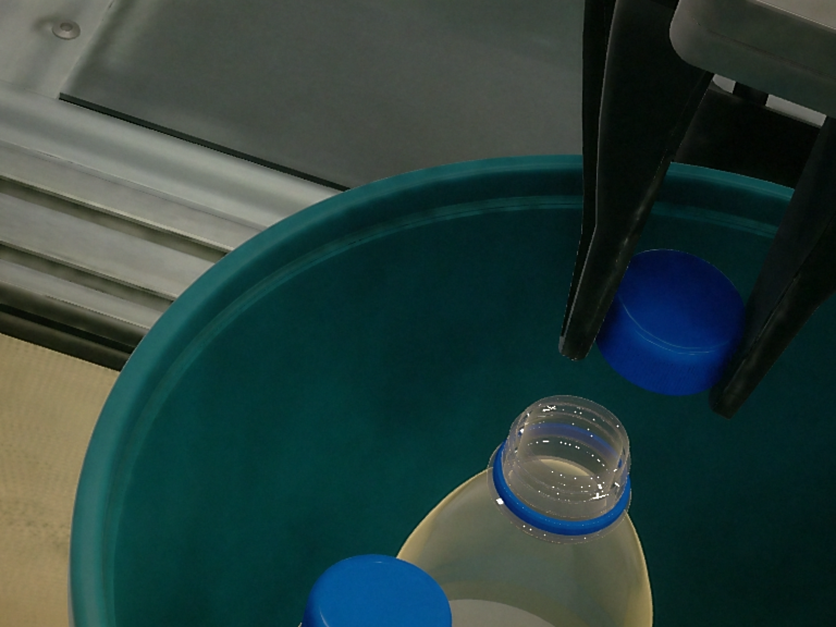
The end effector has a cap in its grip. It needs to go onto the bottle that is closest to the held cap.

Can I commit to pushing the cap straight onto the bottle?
Not yet. Tilt the cap's back end 5 degrees left and 4 degrees away from the camera, pivoting on its leading end. Move the cap 11.3 mm left and 8.8 mm toward the camera. Then guide it straight on.
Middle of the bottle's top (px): [573, 436]
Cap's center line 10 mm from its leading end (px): [676, 308]
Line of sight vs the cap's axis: 42 degrees
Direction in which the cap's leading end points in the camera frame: [-0.23, 0.62, 0.75]

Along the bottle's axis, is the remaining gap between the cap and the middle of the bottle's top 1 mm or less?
No
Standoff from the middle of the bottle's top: 27.8 mm
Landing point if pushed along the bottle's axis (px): [632, 425]
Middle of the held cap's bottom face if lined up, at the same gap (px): [601, 349]
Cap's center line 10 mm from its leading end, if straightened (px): [672, 305]
